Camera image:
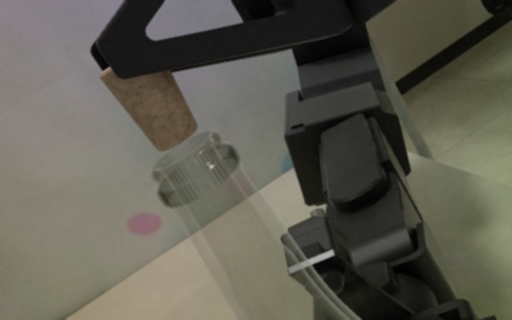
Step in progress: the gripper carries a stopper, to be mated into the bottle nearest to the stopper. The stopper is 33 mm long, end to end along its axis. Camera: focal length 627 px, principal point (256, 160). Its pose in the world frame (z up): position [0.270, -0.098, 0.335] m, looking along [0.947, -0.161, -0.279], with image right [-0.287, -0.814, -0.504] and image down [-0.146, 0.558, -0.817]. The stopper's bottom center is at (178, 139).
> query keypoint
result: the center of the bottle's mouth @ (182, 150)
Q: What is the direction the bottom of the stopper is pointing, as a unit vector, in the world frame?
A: [0.00, 0.01, -1.00]
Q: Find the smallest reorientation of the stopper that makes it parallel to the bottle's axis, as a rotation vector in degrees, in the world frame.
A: [-1, 0, 0]
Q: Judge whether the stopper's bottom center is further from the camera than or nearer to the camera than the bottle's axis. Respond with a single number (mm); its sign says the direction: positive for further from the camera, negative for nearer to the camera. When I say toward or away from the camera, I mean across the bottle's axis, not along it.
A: 6.8
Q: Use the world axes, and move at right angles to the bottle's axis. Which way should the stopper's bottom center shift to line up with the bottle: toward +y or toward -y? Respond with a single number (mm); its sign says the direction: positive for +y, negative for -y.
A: 1.5
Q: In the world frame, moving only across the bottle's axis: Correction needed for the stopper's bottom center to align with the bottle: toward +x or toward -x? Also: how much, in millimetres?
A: -x, 6.7 mm
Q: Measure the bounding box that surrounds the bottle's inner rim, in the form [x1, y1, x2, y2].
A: [155, 132, 209, 168]
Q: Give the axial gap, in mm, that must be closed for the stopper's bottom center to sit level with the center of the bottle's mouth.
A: 2.6 mm
